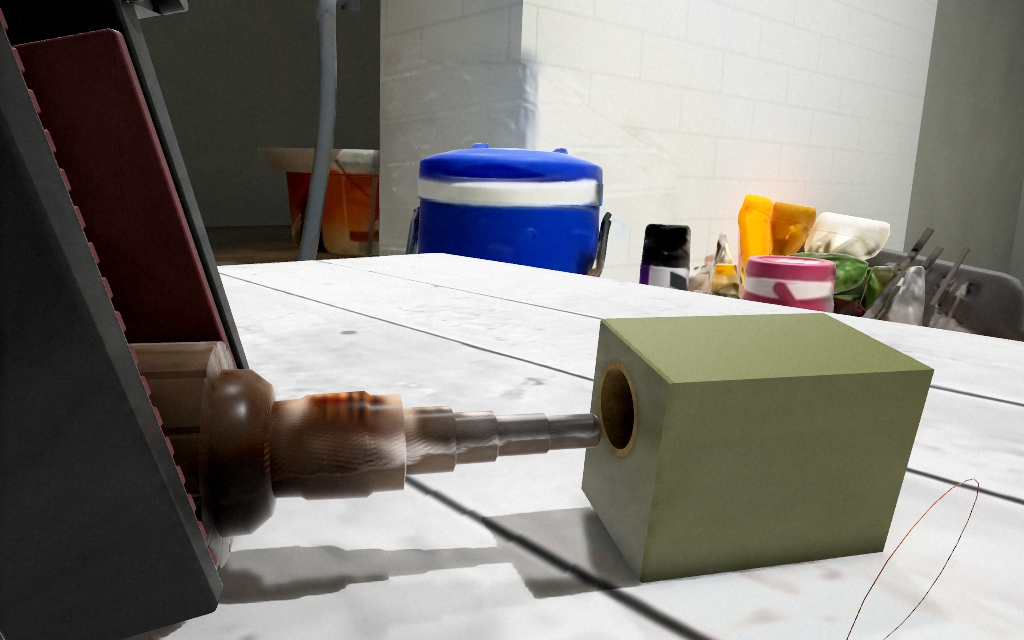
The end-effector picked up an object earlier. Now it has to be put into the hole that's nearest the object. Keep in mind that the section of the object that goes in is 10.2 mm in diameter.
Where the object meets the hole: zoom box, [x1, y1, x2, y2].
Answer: [380, 300, 680, 600]
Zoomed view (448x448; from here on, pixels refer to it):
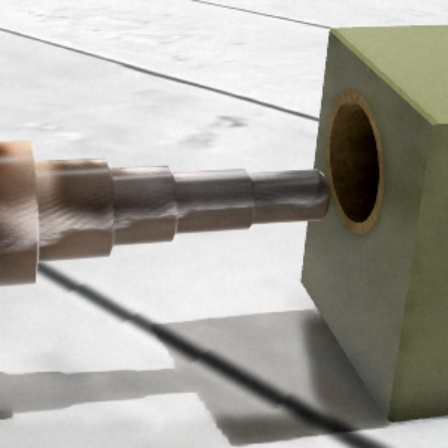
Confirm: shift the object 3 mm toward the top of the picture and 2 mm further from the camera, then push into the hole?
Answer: Not yet. Swing the object's tail end 4° nearer to the camera, pivoting on its leading end. Then make that move, and push it straight in.
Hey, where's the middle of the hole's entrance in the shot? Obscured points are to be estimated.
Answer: (353, 161)
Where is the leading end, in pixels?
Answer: (323, 194)
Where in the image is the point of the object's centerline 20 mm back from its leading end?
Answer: (148, 204)
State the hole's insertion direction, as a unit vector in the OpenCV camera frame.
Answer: [0.96, -0.02, 0.27]
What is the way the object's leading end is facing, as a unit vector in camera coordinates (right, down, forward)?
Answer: [0.98, -0.03, 0.21]
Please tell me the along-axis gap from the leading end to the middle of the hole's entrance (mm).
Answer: 5 mm
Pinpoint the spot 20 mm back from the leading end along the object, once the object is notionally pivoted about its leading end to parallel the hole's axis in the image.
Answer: (150, 206)
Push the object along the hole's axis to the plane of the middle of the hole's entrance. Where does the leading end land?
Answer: (361, 191)
